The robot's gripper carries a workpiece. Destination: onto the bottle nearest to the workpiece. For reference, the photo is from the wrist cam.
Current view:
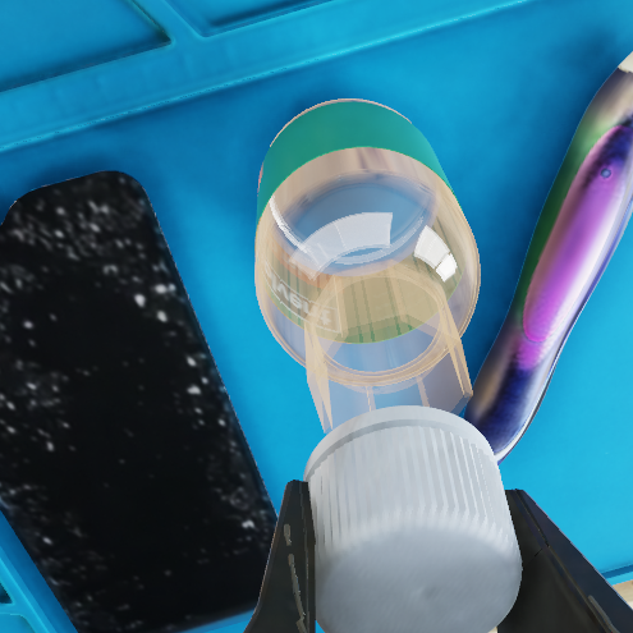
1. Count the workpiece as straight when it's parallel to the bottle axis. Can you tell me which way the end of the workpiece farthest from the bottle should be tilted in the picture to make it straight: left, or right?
Right
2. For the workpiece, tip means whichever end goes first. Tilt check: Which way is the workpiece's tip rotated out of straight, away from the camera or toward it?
The tip is rotated 5° toward the camera.
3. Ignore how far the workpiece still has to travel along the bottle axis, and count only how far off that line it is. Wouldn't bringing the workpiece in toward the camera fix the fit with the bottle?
Yes
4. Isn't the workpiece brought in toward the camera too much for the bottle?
No
